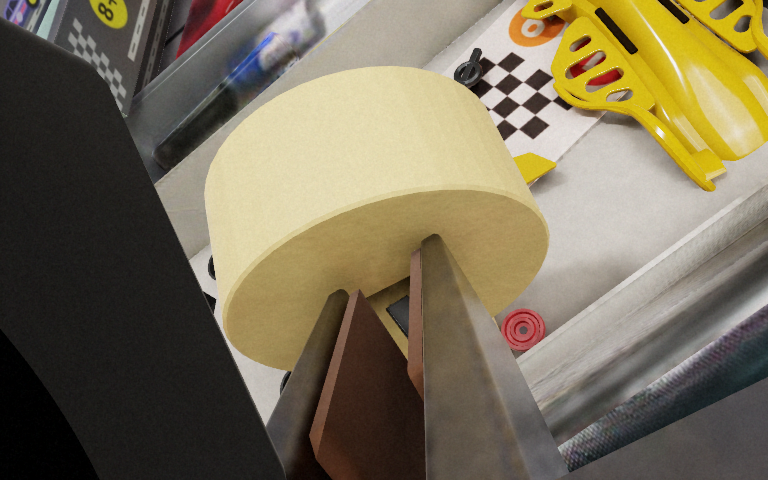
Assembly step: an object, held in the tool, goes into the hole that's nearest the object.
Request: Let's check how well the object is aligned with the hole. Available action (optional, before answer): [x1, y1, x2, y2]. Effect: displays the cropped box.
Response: [310, 170, 510, 370]
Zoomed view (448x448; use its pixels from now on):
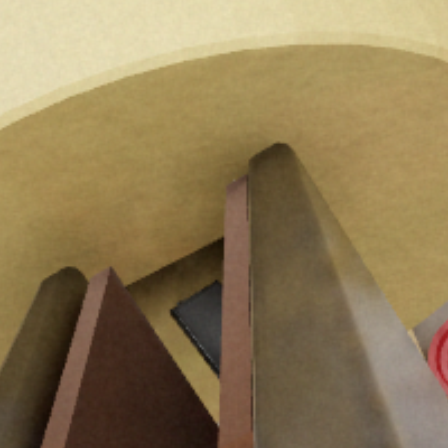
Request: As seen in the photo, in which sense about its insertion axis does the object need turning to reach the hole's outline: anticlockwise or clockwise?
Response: anticlockwise
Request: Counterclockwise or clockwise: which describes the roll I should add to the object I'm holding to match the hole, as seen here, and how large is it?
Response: Counterclockwise, 25°.
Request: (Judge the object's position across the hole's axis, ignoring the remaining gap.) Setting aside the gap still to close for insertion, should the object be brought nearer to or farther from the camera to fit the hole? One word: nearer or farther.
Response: farther
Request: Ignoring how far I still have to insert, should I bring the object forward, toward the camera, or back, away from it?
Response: I should bring it back.
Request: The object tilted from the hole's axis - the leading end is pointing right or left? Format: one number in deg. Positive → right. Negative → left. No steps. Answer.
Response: -6
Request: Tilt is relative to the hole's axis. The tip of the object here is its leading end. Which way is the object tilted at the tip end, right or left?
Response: Left
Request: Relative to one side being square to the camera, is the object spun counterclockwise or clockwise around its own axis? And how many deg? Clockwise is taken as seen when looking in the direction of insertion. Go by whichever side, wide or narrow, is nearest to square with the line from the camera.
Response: Clockwise, 11°
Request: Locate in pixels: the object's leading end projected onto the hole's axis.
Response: (195, 315)
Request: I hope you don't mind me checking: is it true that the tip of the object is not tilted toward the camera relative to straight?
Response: No
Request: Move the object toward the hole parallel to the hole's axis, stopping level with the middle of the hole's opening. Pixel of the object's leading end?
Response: (216, 253)
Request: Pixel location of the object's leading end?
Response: (226, 282)
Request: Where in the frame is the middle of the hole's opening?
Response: (186, 286)
